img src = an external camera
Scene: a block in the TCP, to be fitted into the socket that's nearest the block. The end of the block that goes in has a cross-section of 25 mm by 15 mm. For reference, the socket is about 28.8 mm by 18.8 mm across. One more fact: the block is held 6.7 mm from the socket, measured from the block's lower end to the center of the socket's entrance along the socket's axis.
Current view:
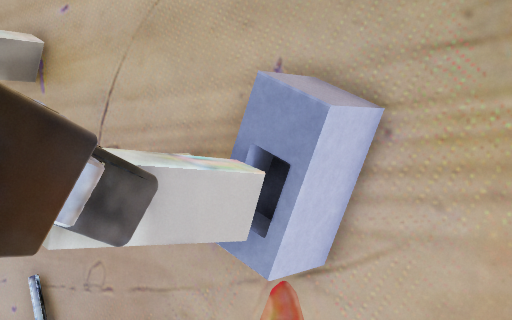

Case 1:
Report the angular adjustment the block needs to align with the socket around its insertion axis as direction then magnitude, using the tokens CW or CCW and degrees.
CW 7
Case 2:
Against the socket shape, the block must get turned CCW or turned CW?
CW
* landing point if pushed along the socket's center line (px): (253, 198)
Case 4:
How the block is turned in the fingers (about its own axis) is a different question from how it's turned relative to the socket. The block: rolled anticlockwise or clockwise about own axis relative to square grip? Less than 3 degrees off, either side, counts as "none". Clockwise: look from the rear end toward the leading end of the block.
none
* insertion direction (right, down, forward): [0.63, -0.04, 0.78]
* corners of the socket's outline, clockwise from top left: (251, 142), (291, 164), (264, 239), (227, 214)
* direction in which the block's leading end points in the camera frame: [0.66, 0.07, 0.75]
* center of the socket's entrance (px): (258, 190)
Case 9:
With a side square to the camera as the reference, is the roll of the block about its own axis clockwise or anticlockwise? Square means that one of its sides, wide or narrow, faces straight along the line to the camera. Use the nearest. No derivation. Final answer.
clockwise
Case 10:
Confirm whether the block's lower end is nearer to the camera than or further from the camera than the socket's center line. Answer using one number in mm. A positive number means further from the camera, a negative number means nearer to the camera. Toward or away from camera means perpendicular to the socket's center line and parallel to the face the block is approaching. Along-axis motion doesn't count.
2.4
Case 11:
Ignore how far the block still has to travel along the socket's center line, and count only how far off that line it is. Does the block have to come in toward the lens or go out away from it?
in
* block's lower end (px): (241, 199)
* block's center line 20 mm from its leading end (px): (199, 198)
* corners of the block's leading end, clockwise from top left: (236, 159), (266, 172), (247, 241), (218, 225)
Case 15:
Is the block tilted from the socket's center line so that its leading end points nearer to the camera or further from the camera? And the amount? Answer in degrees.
2 degrees nearer
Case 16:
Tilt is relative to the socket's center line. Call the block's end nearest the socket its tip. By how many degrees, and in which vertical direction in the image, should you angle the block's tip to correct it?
6° up
